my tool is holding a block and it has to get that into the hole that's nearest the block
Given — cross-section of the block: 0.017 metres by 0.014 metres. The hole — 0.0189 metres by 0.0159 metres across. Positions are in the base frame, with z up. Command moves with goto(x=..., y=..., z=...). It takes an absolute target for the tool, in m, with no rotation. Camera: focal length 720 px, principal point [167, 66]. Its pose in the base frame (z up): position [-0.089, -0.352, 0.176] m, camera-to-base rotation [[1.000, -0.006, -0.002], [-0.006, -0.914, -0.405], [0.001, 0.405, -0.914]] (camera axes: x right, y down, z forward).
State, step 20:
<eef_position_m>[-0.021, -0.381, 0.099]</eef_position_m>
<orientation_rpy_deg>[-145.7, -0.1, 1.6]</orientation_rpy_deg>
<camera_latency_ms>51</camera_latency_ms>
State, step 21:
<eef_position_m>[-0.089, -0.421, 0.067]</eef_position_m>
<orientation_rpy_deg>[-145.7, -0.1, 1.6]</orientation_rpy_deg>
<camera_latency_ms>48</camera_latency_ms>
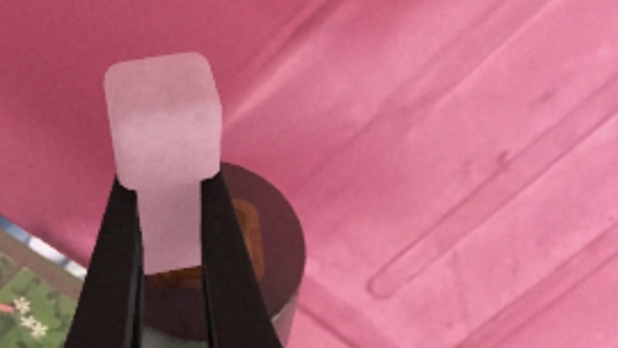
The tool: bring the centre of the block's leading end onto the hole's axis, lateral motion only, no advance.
goto(x=-0.082, y=-0.421, z=0.066)
